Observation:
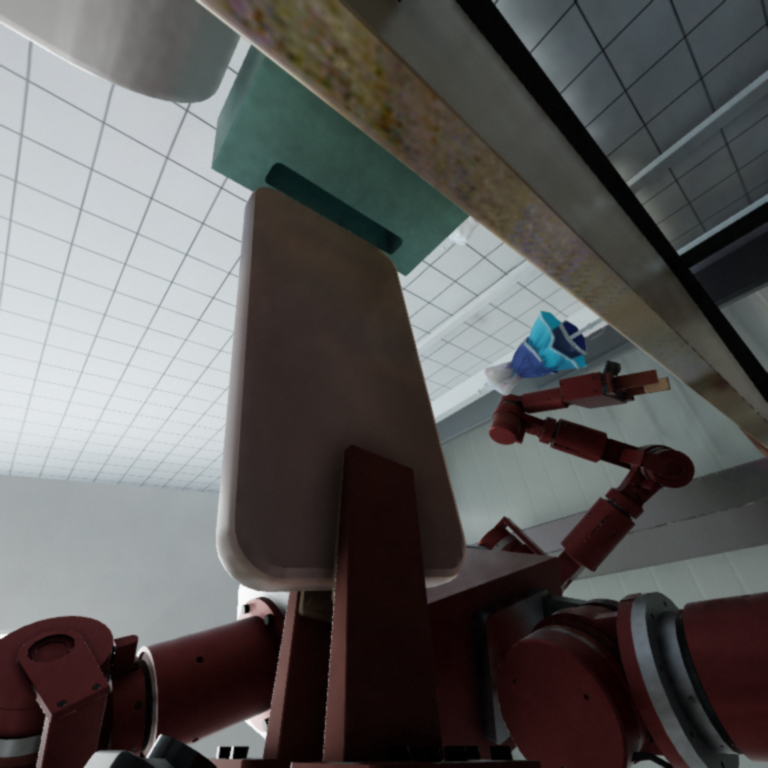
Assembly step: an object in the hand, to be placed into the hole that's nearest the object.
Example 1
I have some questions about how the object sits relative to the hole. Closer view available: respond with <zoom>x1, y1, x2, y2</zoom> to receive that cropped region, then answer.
<zoom>120, 60, 580, 520</zoom>
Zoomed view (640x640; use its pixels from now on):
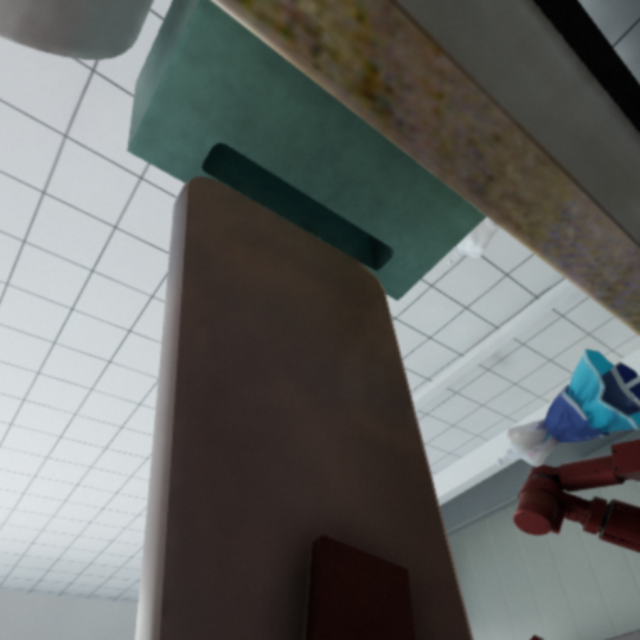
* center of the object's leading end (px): (287, 234)
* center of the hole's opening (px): (308, 214)
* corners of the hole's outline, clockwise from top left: (217, 138), (397, 251), (377, 272), (199, 168)
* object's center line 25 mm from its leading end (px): (292, 278)
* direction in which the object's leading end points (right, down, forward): [-0.15, -0.81, 0.57]
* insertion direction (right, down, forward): [-0.14, -0.85, 0.51]
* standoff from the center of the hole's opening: 14 mm
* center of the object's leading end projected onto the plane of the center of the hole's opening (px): (284, 209)
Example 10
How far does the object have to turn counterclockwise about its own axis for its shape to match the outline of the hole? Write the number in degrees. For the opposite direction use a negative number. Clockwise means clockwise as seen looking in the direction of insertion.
-1
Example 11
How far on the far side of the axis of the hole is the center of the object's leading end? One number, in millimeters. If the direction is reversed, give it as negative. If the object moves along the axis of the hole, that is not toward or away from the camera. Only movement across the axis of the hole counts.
-3
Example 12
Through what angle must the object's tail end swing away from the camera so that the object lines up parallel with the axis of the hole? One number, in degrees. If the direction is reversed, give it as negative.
+4
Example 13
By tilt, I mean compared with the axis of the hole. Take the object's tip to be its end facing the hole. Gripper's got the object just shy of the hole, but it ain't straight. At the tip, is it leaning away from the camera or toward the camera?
Away
